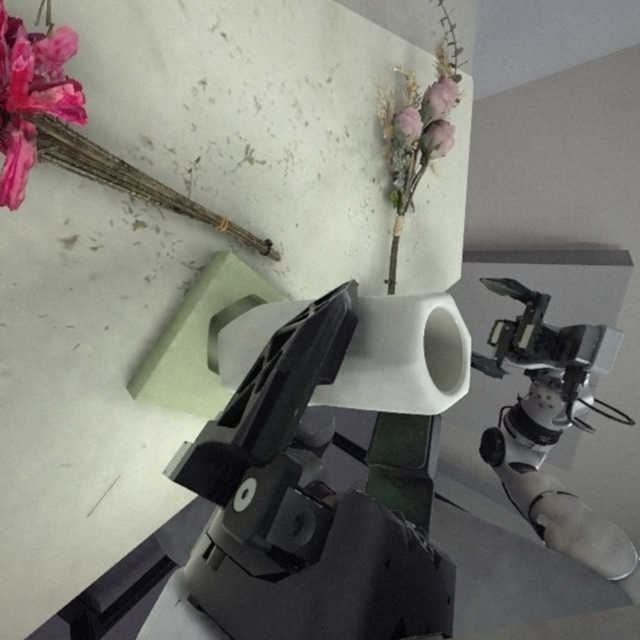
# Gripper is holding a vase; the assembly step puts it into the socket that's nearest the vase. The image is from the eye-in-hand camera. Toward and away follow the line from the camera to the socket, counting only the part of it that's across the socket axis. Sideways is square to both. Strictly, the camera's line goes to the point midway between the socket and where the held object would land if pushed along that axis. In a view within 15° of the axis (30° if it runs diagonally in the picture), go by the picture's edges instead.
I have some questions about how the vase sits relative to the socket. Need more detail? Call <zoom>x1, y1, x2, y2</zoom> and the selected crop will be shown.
<zoom>60, 180, 450, 570</zoom>
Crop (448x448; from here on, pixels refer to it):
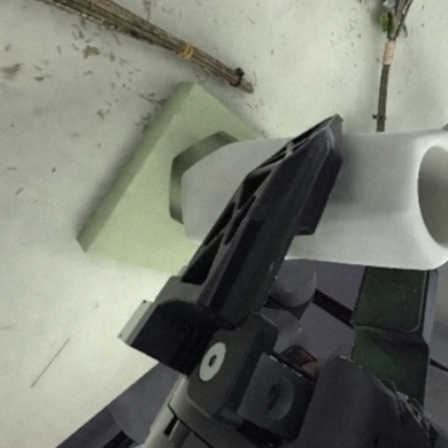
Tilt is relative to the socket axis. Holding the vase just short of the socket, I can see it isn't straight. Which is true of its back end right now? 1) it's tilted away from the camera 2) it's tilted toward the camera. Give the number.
2
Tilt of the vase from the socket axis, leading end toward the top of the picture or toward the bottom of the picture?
Down
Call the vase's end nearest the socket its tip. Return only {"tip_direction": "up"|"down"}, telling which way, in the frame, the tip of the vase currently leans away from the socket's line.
{"tip_direction": "down"}
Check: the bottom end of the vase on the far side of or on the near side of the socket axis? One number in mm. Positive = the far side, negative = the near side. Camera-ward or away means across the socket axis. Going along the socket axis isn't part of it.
2.8
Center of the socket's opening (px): [217, 184]
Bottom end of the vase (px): [232, 200]
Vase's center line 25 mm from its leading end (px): [251, 199]
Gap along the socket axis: 19.8 mm
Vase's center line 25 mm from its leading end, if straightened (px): [256, 210]
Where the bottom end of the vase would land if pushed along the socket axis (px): [217, 193]
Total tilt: 18 degrees
